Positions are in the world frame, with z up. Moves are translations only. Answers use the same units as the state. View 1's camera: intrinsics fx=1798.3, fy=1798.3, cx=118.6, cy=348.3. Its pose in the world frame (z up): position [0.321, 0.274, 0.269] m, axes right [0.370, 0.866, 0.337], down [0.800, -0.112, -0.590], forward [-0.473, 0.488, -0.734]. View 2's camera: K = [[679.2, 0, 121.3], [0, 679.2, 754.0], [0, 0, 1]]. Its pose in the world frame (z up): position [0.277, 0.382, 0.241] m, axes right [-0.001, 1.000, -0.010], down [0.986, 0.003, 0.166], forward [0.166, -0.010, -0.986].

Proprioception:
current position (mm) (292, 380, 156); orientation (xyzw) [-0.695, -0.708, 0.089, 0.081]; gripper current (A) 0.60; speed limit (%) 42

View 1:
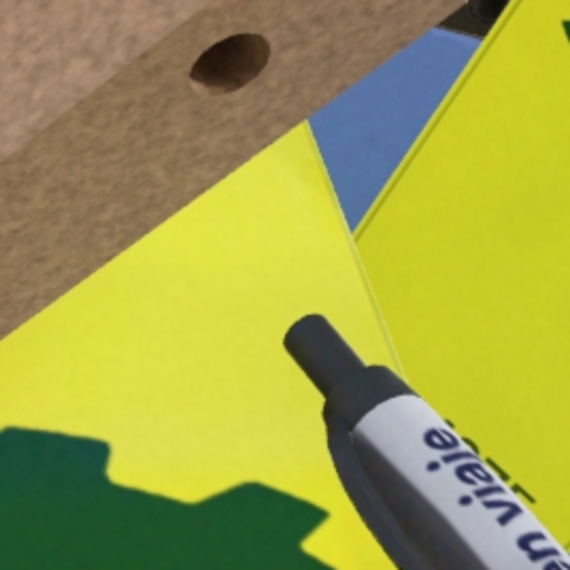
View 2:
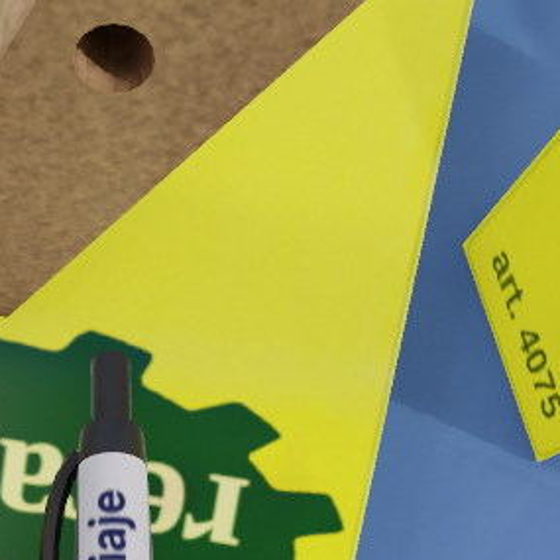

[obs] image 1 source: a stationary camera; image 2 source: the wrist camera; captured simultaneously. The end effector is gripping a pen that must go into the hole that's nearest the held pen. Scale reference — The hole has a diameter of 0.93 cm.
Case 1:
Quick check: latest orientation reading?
[-0.695, -0.708, 0.089, 0.081]
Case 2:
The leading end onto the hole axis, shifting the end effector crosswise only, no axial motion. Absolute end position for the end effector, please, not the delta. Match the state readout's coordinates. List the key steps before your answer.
Now at (292, 380, 156)
Move by (0, 1, 9)
x: 292 + 0 = 292
y: 380 + 1 = 381
z: 156 + 9 = 165
So: (292, 381, 165)
